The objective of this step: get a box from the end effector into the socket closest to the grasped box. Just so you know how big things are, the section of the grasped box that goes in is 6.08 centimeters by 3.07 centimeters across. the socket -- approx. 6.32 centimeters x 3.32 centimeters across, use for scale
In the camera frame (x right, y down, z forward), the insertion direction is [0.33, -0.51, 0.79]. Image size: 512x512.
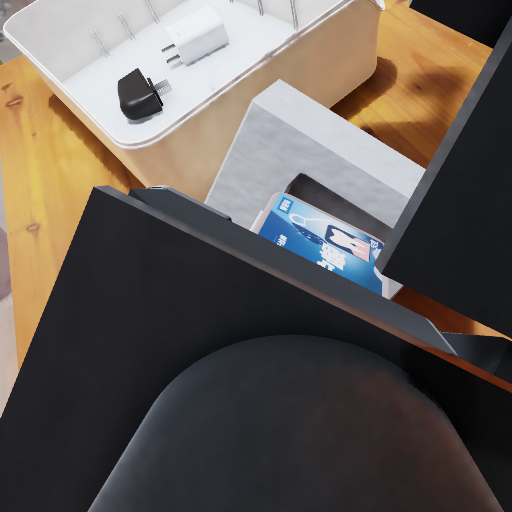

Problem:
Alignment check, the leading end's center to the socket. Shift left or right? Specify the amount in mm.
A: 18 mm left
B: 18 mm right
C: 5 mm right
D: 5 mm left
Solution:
C
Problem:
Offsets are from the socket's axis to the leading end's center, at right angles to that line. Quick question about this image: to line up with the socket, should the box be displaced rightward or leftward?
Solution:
It should be displaced rightward.
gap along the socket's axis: 15 mm
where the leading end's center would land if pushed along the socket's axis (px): (325, 224)
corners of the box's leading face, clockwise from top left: (283, 190), (382, 239), (351, 286), (258, 240)
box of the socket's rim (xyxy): [268, 169, 409, 283]
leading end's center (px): (318, 239)
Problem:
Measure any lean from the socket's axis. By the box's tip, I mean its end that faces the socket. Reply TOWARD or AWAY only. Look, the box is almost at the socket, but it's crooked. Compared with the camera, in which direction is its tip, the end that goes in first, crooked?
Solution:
AWAY
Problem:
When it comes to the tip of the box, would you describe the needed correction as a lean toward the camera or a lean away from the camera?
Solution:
Toward
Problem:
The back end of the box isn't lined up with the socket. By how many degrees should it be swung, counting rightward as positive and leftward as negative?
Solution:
-5°
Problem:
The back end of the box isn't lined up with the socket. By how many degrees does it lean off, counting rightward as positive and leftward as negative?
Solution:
+5°
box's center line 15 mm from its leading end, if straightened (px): (311, 255)
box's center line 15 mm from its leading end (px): (314, 254)
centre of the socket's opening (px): (335, 228)
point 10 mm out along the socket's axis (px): (331, 238)
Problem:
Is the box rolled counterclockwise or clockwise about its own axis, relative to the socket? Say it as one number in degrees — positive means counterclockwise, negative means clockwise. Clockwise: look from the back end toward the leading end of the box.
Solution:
4
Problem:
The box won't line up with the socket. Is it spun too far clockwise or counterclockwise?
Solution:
It's spun 4° too far counterclockwise.
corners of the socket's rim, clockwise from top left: (297, 169), (409, 238), (370, 283), (268, 219)
